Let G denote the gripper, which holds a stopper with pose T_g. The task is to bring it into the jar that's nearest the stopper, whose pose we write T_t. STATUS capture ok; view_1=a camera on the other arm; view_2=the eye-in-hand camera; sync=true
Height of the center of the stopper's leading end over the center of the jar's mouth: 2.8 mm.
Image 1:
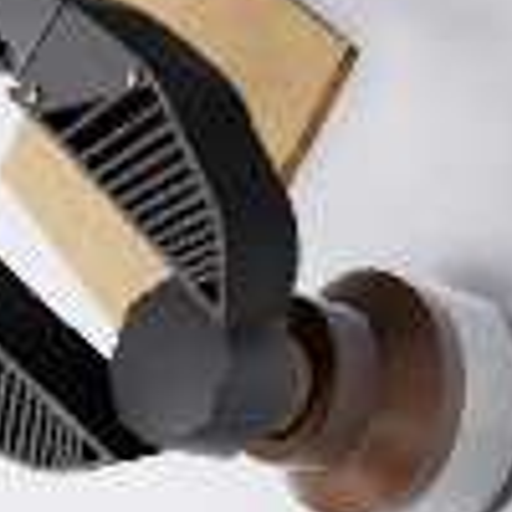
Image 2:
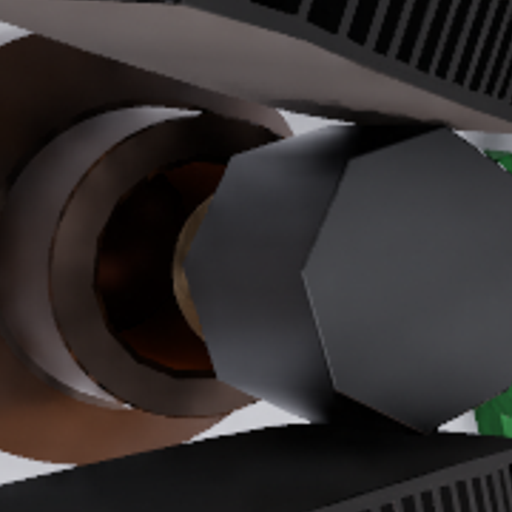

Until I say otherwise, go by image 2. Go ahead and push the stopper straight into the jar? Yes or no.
No. Tilt the stopper's tail end 6° toward the bottom of the picture and 4° nearer to the camera, pivoting on its leading end. Move the stopper 0.8 mm toward the bottom of the picture and 3.1 mm nearer to the camera. Then push it straight in.
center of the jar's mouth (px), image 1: x=277, y=378
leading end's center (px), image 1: x=273, y=385
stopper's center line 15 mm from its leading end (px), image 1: x=219, y=372
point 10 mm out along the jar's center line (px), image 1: x=237, y=369
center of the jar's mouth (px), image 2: x=210, y=267
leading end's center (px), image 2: x=251, y=269
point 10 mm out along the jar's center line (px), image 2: x=261, y=279
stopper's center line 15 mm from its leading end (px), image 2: x=343, y=274
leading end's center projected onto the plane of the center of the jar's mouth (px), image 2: x=237, y=266
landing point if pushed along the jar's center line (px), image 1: x=284, y=387
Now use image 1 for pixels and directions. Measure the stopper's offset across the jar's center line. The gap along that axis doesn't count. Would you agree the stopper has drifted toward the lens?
Yes
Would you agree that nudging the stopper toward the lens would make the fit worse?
Yes
